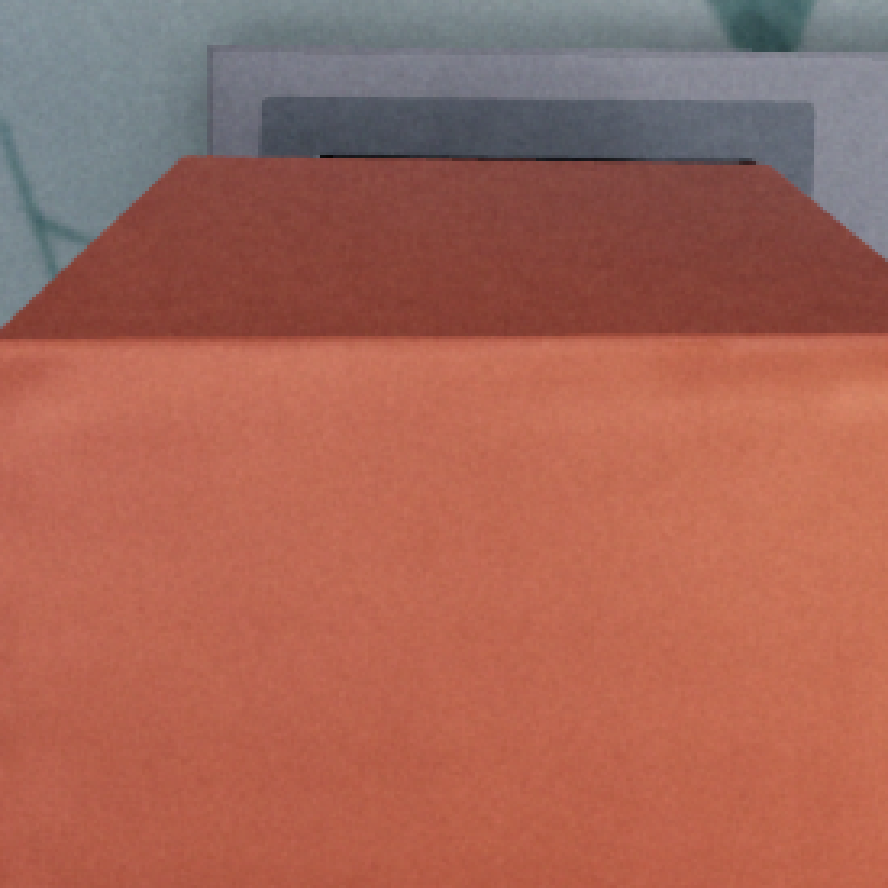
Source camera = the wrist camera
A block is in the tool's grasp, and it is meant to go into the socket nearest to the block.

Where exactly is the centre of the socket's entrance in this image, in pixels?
[522, 400]

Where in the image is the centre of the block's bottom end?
[458, 468]

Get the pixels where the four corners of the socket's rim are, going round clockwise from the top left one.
[296, 154], [758, 159], [743, 638], [295, 632]

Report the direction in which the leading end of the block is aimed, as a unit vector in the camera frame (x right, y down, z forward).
[0.01, -0.21, 0.98]

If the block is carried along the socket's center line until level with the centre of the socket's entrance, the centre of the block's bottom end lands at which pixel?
[456, 367]

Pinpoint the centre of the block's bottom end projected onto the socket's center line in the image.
[547, 512]

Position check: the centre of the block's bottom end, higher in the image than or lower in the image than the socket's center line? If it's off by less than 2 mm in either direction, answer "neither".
higher

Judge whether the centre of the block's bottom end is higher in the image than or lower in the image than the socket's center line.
higher

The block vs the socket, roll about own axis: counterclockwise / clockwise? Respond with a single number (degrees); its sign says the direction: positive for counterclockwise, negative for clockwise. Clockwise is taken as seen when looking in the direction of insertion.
0

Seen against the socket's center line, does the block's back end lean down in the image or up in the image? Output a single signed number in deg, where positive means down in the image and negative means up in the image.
7

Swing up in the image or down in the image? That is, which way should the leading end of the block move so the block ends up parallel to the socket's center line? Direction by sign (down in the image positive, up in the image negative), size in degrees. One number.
7

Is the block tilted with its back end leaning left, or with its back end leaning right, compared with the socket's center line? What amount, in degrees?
0°
